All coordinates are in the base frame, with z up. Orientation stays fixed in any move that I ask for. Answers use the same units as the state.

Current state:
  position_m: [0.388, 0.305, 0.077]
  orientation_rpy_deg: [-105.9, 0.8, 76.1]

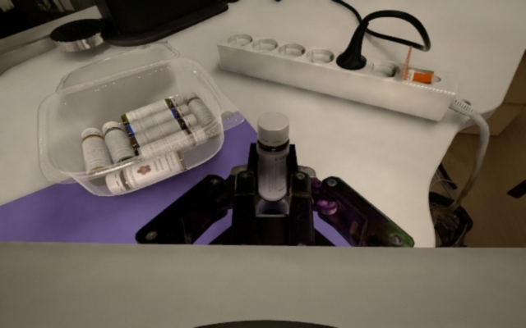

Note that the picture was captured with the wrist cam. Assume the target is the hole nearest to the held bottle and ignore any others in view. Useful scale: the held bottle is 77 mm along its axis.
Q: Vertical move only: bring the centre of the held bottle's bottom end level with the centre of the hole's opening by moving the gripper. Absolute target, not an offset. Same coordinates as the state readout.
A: [0.388, 0.305, 0.064]
